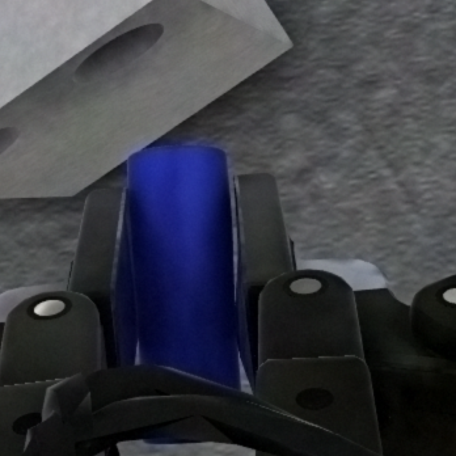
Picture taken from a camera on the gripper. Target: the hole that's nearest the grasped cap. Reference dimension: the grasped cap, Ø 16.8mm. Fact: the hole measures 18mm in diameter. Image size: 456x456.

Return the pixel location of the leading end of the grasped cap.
[176, 153]
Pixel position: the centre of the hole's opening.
[118, 53]
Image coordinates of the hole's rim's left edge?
[73, 80]
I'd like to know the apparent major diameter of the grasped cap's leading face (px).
100 px
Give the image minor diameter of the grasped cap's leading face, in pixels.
18 px
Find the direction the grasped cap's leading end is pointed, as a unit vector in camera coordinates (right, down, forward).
[-0.06, -0.96, 0.27]
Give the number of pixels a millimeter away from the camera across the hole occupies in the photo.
1.6
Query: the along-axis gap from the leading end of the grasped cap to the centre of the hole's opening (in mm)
20 mm
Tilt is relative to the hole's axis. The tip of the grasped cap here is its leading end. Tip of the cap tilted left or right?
Right
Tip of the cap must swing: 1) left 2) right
1
